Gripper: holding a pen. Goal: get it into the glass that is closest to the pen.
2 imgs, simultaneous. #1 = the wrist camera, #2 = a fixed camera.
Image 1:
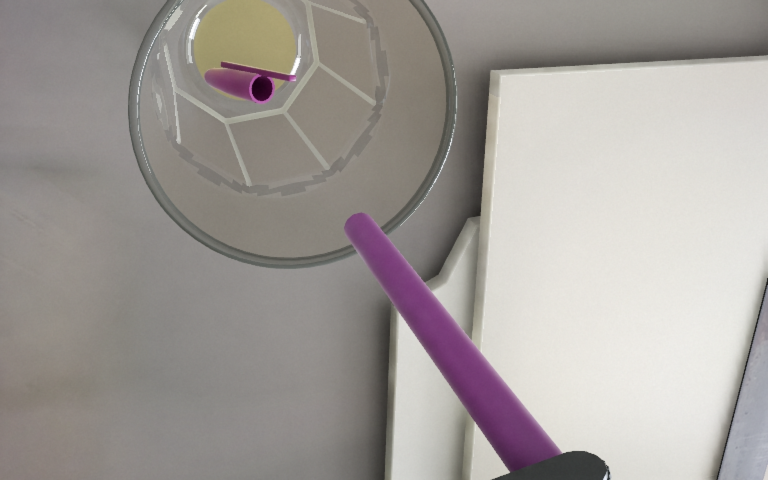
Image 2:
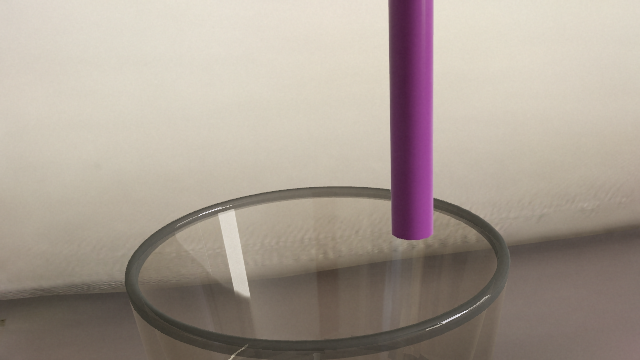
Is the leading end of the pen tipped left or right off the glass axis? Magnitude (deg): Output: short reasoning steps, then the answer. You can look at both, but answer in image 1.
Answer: Leading end at (359, 227)
50 mm back along its center line: (425, 314)
If it were straight, that would be at (423, 313)
The difference has a component of 1.8 px right
At about 4.5 px/mm, that's 1.8 / 4.5 = 0.4 mm
Its back end leans asin(0.4 / 50) = 0° that way
Answer: 0 degrees

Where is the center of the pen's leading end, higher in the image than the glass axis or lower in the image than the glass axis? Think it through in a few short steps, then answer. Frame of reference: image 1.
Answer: Leading end at (359, 227), glass at (303, 118)
Gap along the axis ≈ 12.4 mm
Pushed straight in, it lands at (347, 211)
Its miss has a component of 96.8 px toward the bottom of the picture
Scale that way ≈ 3.51 px/mm
Offset = 96.8 / 3.51 = 27.6 mm
Answer: lower
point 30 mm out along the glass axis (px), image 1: (330, 149)
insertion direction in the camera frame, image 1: [-0.30, -0.38, 0.88]
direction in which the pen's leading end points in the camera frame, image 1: [-0.31, -0.38, 0.87]
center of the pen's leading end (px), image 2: (412, 231)
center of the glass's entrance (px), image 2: (316, 248)
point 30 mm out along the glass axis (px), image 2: (309, 124)
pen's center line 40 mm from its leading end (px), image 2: (410, 35)
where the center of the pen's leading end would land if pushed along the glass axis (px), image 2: (413, 287)

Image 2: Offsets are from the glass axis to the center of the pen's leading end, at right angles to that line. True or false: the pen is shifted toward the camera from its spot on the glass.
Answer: True
